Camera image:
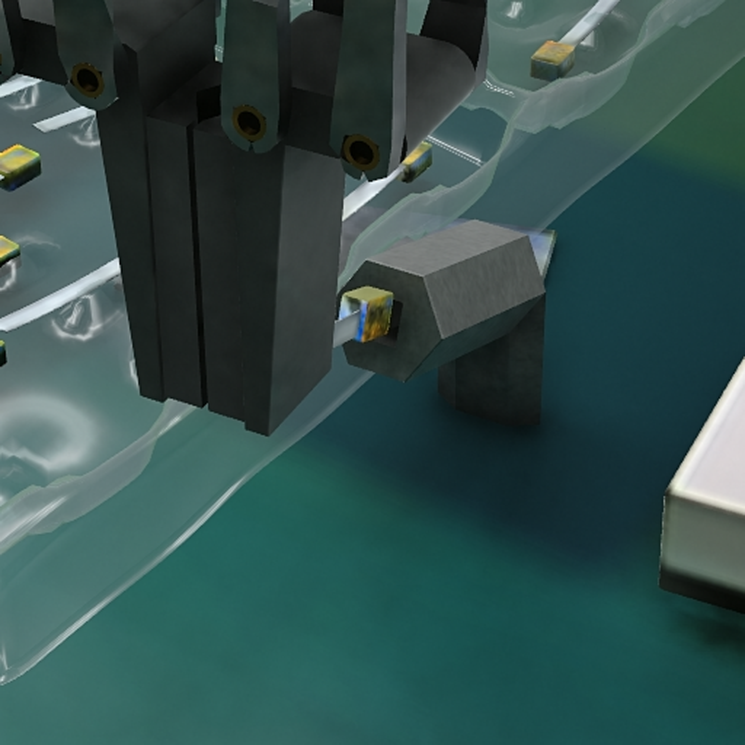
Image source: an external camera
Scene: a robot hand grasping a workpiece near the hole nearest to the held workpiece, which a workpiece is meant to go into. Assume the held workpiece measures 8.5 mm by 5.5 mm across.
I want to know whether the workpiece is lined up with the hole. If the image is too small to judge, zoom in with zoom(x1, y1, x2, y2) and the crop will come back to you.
zoom(290, 220, 440, 370)
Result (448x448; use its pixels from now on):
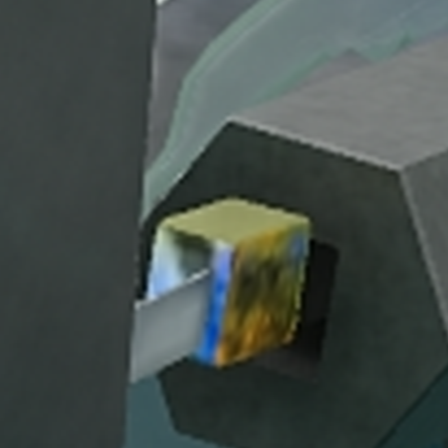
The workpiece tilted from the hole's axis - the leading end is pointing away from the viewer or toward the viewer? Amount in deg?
1 deg away
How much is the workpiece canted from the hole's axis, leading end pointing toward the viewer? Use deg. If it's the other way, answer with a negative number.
-1
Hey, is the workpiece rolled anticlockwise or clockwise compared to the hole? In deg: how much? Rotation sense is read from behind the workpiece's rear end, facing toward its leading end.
2 deg anticlockwise
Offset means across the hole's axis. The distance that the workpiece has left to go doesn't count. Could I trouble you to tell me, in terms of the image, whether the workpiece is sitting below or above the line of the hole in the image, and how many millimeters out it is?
Above, 2 mm
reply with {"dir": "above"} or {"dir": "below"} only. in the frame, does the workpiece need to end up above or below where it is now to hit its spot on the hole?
{"dir": "below"}
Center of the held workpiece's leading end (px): (266, 269)
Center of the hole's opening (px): (285, 302)
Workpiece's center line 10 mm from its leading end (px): (197, 292)
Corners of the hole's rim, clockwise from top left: (254, 221), (339, 247), (315, 383), (230, 357)
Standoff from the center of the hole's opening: 2 mm
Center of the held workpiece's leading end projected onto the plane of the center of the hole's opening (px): (281, 263)
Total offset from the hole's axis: 3 mm
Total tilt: 2 deg
